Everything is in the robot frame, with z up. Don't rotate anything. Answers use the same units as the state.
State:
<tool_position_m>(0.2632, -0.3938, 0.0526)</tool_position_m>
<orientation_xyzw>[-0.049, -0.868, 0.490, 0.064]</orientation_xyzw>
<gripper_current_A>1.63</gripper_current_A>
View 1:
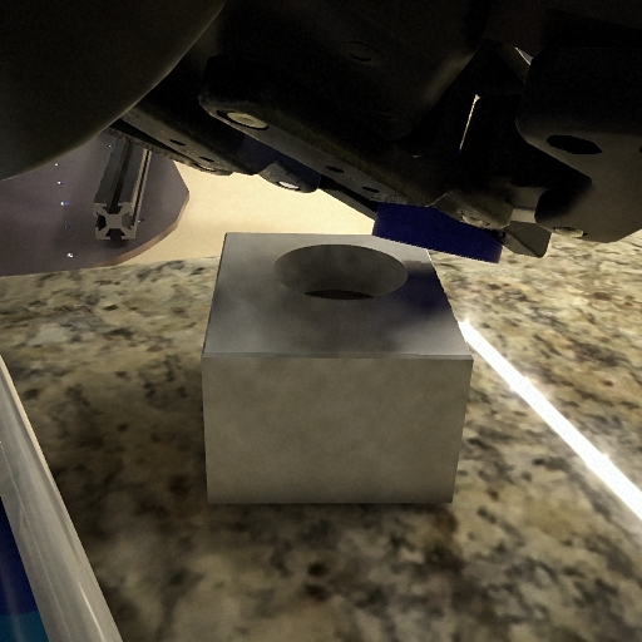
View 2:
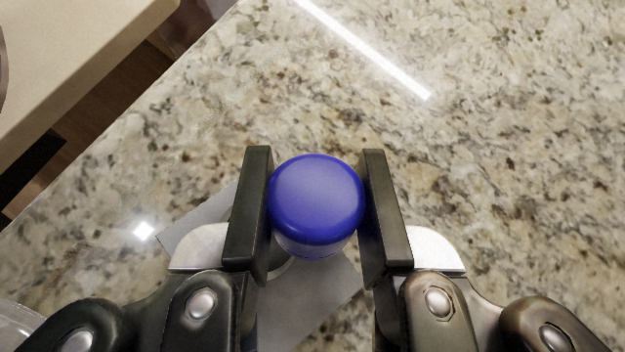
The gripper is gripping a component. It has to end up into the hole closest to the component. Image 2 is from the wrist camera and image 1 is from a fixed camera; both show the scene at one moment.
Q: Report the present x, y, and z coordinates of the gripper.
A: (0.2632, -0.3938, 0.0526)
